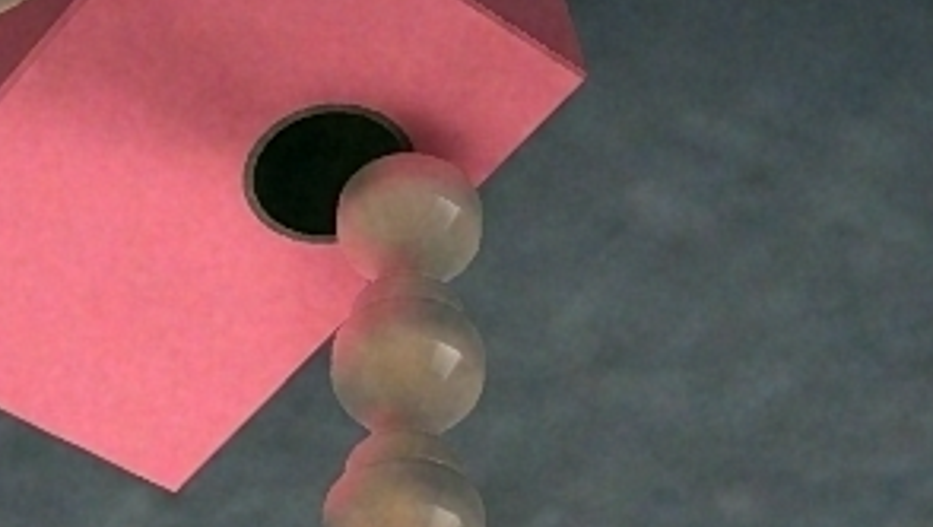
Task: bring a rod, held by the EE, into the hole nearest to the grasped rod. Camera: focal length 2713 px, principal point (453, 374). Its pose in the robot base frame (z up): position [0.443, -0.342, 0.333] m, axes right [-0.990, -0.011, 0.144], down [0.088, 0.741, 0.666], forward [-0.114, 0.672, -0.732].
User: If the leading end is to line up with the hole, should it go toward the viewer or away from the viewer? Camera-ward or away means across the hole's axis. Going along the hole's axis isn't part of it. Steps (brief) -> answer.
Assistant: Leading end at (409, 202), hole at (330, 175)
Gap along the axis ≈ 3.6 mm
Pushed straight in, it lands at (403, 173)
Its miss has a component of 12.8 px away from the viewer
Scale that way ≈ 10.22 px/mm
Offset = 12.8 / 10.22 = 1.3 mm
So: Toward
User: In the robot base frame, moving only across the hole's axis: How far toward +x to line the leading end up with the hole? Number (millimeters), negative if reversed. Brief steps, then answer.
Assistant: Move to the right ≈ -5.6 mm, along [-0.99, -0.14, 0.00]
Move away from the viewer ≈ -1.2 mm, along [-0.14, 0.99, 0.00]
x: -5.6 × -0.99 + -1.2 × -0.14 = 5.7 mm
So: +5.7
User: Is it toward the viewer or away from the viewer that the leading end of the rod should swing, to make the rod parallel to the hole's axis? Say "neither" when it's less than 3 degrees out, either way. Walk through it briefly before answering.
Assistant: If it were straight, the rod would be seen about 39° from end-on
It's seen about 40° from end-on
Its tail end leans 40 - 39 = 1° away from the viewer, so its leading end points toward the viewer
So: neither
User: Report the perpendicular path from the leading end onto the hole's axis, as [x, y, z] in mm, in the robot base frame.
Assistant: [5.7, -0.4, 0.0]
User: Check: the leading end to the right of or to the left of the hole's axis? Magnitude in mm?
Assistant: 5.6 mm right
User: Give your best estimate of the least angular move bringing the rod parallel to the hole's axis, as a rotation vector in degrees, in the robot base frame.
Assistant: [1, -8, 0]
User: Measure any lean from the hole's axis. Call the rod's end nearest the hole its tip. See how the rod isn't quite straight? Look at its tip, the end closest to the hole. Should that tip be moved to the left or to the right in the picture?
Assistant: Left
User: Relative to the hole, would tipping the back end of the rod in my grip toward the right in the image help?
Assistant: Yes
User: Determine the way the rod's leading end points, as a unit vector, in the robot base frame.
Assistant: [-0.14, -0.02, -0.99]
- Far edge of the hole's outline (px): (342, 234)
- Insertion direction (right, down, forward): [-0.14, -0.67, 0.73]
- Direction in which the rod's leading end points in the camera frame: [0.00, -0.69, 0.72]
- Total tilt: 8 degrees
